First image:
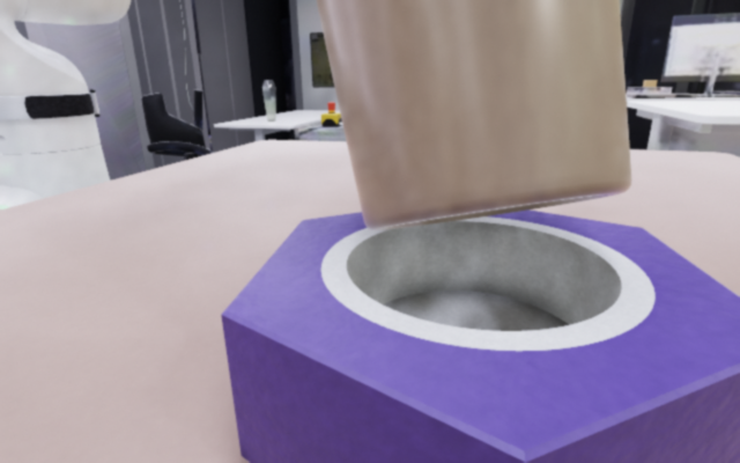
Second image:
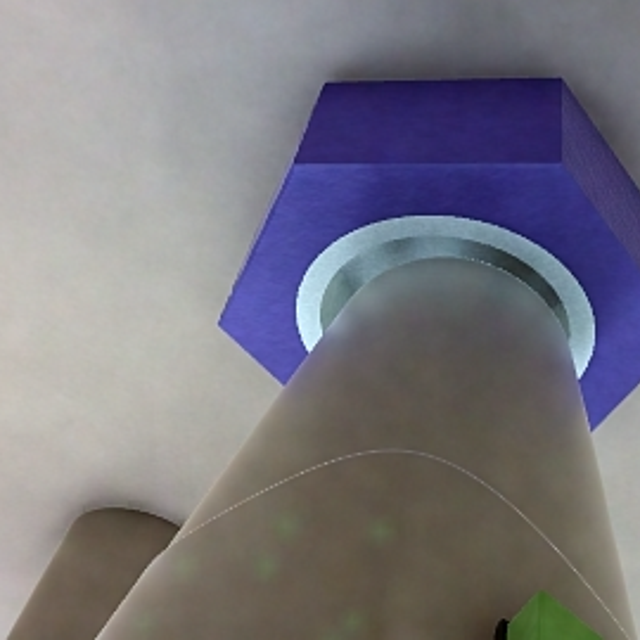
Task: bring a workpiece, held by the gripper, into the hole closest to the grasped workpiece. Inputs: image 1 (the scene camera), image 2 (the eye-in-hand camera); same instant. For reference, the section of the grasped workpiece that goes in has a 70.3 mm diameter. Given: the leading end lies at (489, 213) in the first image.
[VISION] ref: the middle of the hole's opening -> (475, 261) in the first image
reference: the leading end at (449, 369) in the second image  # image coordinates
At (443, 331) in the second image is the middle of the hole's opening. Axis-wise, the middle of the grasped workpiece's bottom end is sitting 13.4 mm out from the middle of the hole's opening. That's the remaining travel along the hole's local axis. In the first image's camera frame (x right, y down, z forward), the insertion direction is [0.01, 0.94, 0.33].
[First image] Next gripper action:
Tilt the workpiece's rear end 12° right and 18° towards the camera, pivoting on its leading end. Move the workpiece 3 mm left and 1 mm towards the camera. Then guide it straight in.
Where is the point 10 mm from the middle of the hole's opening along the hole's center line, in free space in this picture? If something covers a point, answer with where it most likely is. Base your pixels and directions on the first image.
(477, 226)
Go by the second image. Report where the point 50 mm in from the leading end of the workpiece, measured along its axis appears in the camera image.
(427, 476)
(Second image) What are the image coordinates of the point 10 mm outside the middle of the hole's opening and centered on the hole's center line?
(439, 357)
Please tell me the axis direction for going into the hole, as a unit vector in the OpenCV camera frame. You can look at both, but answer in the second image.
[0.11, -0.59, 0.80]
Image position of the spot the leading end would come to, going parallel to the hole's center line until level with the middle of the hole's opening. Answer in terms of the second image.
(454, 332)
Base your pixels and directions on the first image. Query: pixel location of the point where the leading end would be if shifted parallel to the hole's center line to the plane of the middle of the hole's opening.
(485, 260)
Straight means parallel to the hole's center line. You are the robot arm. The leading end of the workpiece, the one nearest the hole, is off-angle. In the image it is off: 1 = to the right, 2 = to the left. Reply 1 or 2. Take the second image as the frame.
1
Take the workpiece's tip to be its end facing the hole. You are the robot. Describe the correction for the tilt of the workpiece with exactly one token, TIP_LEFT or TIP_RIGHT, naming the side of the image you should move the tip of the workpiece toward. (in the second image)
TIP_LEFT
